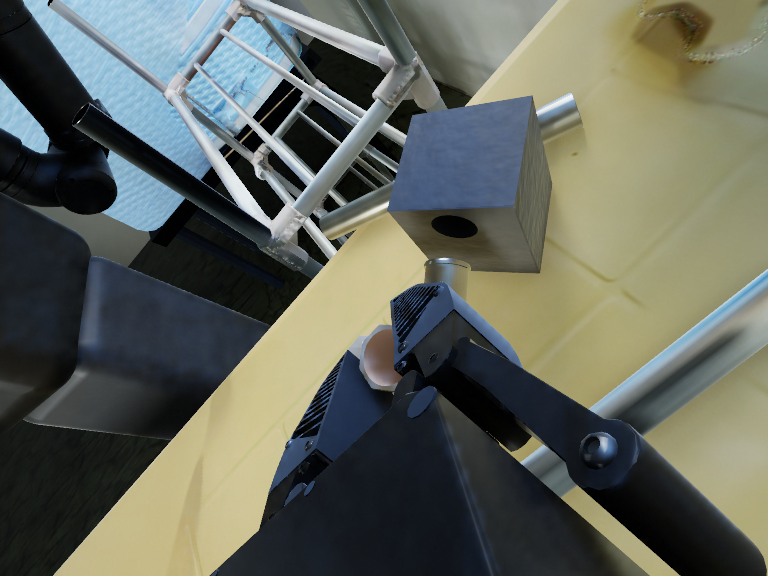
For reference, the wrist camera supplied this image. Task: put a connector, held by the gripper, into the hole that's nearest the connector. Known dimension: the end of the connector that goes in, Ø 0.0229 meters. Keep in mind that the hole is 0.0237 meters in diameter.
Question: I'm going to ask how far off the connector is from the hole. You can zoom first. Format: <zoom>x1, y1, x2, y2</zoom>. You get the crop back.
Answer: <zoom>390, 190, 490, 290</zoom>
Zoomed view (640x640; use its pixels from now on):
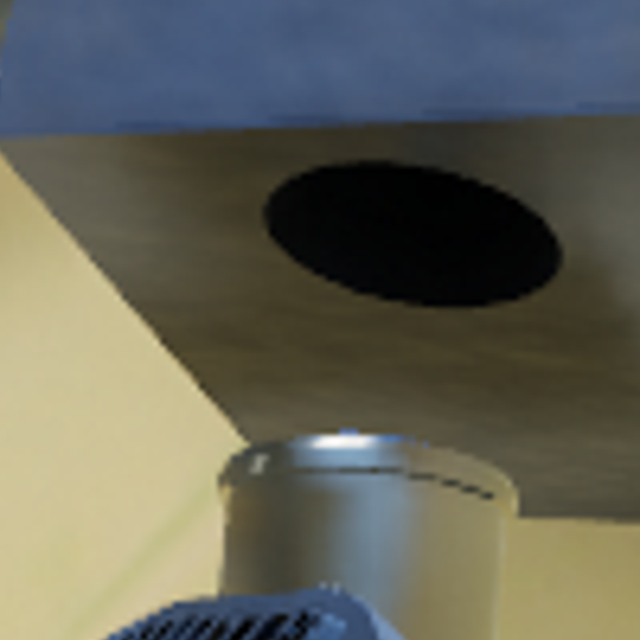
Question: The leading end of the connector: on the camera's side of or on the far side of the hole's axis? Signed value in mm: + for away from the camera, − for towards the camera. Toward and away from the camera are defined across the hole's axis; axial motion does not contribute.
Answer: -1
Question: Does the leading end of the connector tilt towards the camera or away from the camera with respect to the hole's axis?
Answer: Towards
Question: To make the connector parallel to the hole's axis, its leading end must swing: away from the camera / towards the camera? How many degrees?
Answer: 5.8° away
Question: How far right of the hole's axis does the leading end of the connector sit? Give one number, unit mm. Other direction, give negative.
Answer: 0
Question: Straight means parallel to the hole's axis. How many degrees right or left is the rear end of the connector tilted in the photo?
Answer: 6.7° right.
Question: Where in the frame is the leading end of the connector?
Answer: (370, 447)
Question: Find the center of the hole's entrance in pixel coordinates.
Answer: (411, 238)
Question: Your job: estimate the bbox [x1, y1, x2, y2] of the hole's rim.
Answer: [264, 161, 561, 308]
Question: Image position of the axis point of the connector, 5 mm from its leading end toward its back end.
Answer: (365, 509)
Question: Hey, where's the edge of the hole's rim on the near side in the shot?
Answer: (426, 166)
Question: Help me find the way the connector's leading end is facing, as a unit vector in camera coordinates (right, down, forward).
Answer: [0.11, -0.97, 0.21]
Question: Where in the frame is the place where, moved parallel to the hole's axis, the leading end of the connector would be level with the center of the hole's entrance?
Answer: (415, 235)
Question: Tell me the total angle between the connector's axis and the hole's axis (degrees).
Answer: 8.9
